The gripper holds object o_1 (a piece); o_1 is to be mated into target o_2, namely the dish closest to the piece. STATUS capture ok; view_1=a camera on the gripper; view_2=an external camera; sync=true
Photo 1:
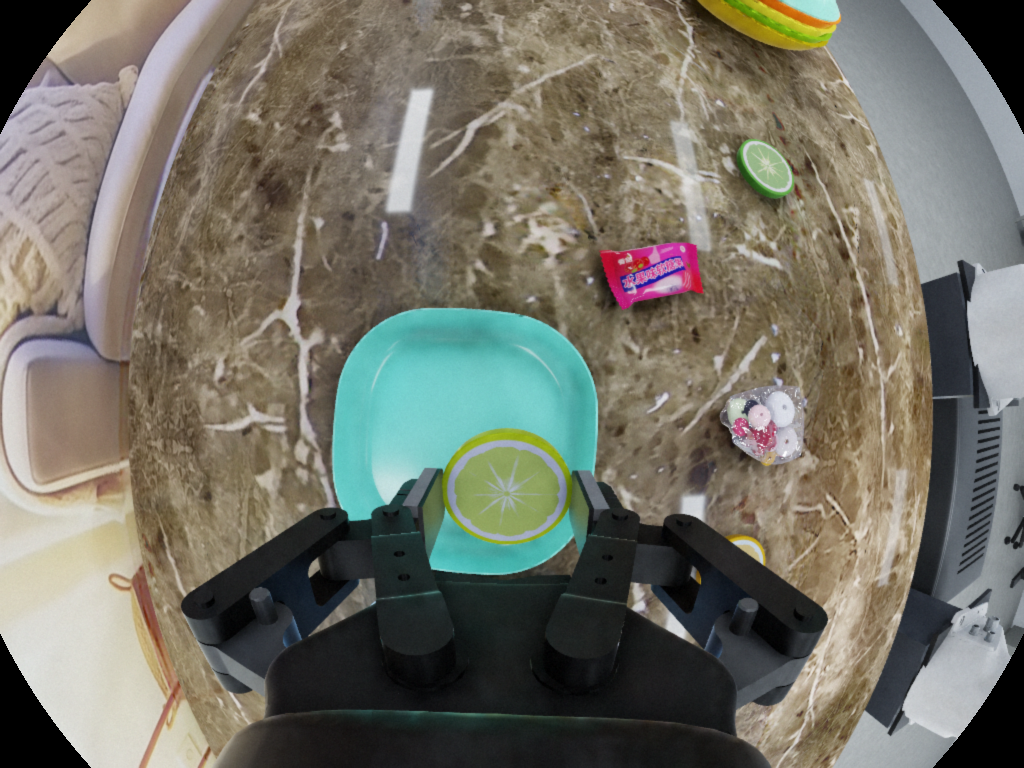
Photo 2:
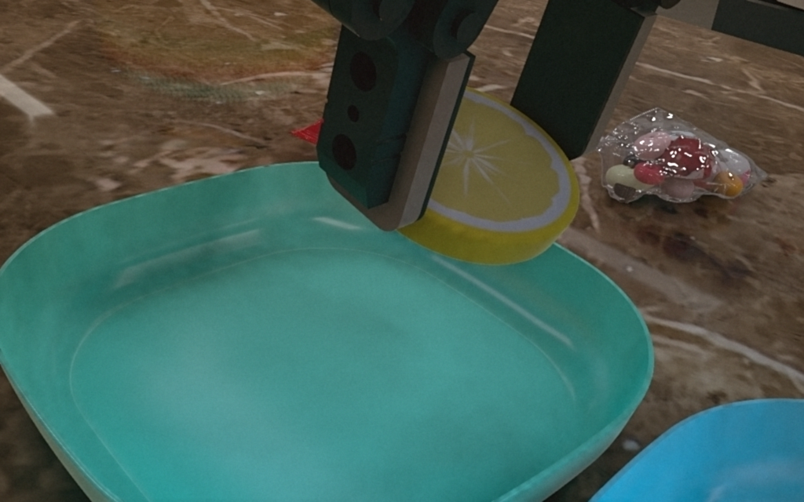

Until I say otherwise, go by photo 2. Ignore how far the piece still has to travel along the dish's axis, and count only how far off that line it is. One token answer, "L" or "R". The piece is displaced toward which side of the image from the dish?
R
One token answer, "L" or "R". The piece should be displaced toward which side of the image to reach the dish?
L
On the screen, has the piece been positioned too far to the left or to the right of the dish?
It has been positioned too far to the right.
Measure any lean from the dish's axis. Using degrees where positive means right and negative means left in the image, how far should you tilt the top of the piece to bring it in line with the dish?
-13.5°
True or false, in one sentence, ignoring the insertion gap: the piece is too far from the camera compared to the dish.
True, it is too far from the camera.
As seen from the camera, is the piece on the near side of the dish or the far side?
far
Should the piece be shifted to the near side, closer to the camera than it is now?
Yes
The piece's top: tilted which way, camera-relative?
Toward the camera.
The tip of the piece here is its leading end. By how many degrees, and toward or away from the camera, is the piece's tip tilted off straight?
13.3 degrees, away from the camera.
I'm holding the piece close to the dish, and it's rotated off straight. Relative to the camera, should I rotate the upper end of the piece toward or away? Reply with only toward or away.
away
